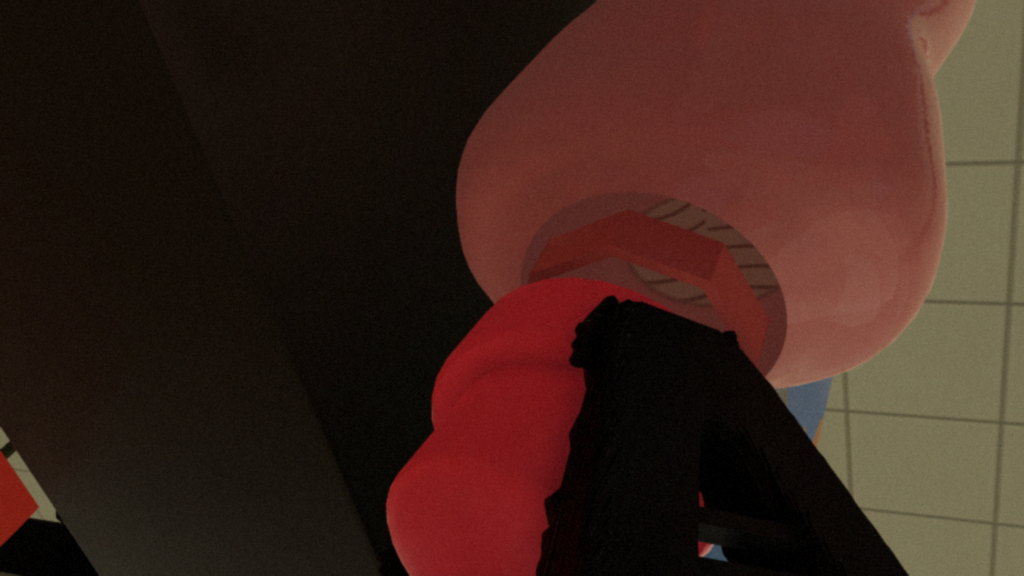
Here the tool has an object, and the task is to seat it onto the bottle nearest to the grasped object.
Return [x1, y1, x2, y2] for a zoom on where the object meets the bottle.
[390, 46, 920, 576]
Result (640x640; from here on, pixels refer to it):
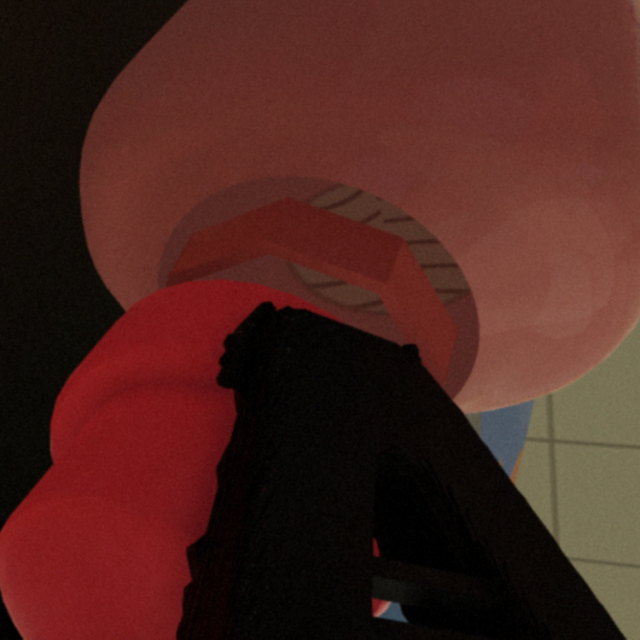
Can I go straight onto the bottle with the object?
Not yet. Swing the object's back end 7 degrees to the right and 3 degrees away from the viewer, pivoting on its leading end. Move the object 4.6 mm toward the viewer. Then guide it straight on.
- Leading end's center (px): [256, 439]
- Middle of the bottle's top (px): [288, 368]
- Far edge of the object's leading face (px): [209, 551]
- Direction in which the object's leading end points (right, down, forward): [0.45, -0.50, 0.74]
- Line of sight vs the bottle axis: 43 degrees
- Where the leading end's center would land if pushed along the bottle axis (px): [274, 397]
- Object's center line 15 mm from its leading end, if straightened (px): [209, 551]
